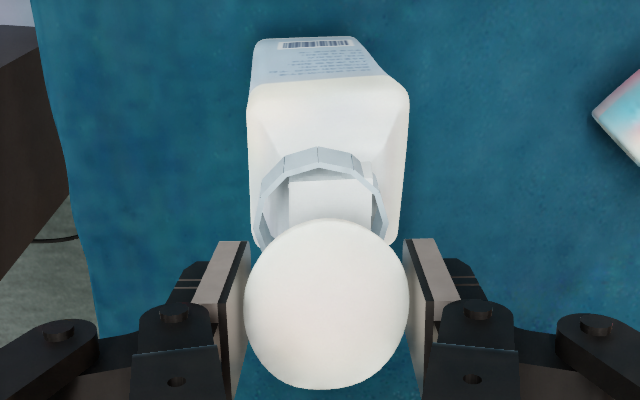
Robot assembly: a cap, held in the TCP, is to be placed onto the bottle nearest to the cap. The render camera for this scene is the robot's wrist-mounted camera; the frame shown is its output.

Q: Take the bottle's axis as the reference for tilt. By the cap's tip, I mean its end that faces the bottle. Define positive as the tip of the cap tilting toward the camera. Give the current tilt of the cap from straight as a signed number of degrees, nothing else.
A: -22

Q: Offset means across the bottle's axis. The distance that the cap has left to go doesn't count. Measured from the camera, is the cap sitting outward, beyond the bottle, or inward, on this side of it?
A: Outward

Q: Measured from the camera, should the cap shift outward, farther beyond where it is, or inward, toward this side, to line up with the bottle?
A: Inward

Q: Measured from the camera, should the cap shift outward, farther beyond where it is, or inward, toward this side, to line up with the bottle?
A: Inward
